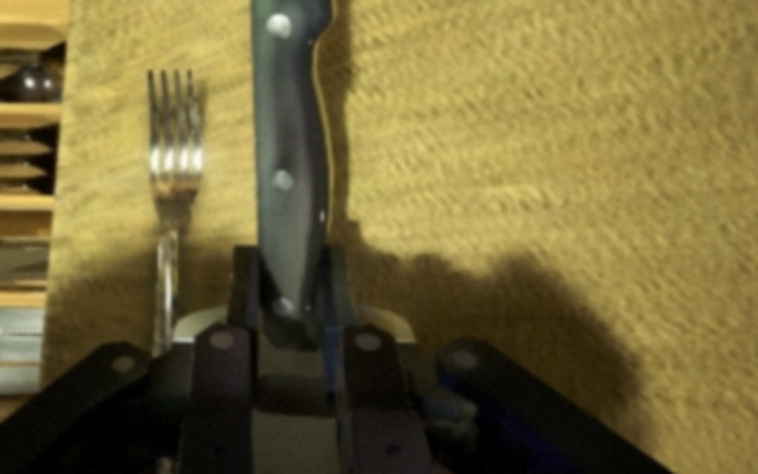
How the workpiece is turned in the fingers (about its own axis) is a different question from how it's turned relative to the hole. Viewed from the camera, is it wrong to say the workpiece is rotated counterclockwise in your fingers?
Yes
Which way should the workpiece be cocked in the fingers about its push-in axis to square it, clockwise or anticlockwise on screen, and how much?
anticlockwise, 11°
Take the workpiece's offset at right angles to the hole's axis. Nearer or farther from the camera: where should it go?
nearer
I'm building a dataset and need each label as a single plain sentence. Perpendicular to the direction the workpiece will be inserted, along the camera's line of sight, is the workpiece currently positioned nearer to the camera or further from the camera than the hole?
It is positioned further from the camera.
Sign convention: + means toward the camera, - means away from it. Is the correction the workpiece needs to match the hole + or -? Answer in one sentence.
The correction is +.
